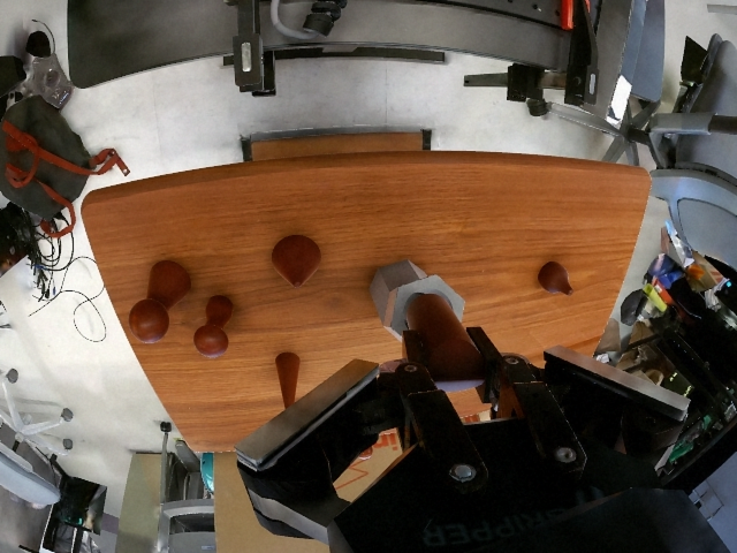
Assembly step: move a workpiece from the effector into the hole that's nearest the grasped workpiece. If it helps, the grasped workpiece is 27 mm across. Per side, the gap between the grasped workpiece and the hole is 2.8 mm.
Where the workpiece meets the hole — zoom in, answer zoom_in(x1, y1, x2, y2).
zoom_in(320, 190, 560, 430)
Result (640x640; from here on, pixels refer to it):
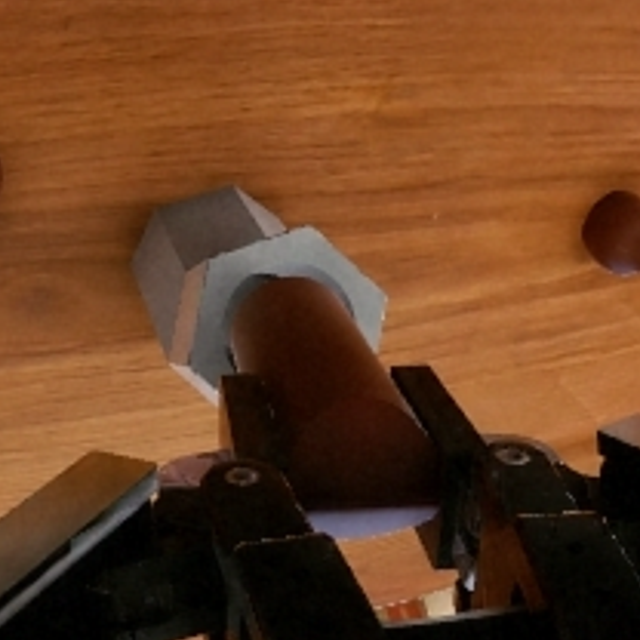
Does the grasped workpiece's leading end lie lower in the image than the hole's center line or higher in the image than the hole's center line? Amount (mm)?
lower, 0.8 mm
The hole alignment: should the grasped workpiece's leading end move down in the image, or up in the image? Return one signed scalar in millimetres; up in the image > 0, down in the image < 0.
0.8
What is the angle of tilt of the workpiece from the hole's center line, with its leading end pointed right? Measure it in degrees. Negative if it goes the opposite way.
3
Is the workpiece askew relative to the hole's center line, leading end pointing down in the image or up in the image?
up
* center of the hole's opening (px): [290, 330]
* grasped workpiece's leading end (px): [290, 333]
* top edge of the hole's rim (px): [289, 261]
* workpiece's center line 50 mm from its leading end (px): [334, 434]
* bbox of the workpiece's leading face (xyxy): [230, 275, 348, 388]
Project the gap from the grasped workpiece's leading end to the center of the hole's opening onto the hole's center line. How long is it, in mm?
Hard to tell from nearly end-on: probably 6 to 29 mm. A side view would settle it.
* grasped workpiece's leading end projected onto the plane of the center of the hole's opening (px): [279, 334]
